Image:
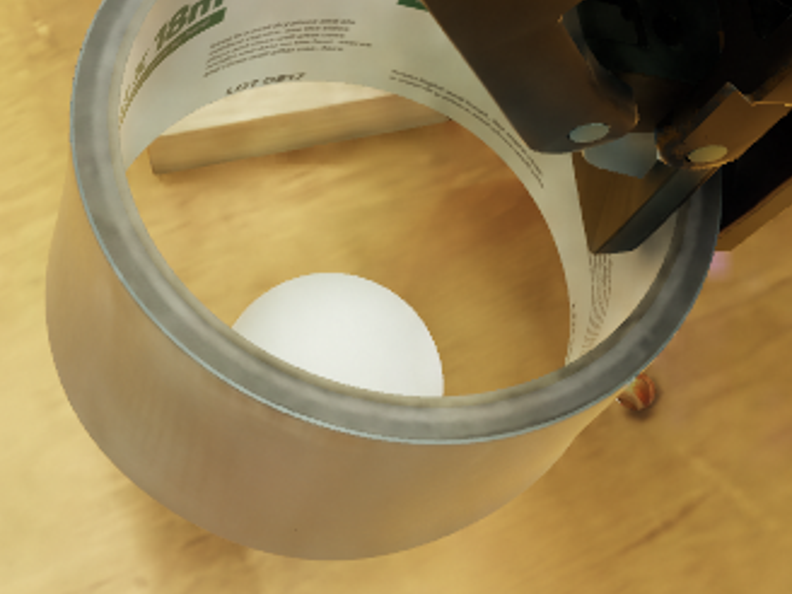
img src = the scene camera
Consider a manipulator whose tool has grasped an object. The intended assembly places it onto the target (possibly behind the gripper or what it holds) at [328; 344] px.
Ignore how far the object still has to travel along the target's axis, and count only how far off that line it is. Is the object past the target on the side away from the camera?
Yes
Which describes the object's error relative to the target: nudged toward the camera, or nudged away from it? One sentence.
It's nudged away from the camera.
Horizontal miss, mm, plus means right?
1 mm
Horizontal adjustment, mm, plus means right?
-1 mm
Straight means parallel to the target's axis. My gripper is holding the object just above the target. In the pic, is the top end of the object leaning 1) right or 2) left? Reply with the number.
1
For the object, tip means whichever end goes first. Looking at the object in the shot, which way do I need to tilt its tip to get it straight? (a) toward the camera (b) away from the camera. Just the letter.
b
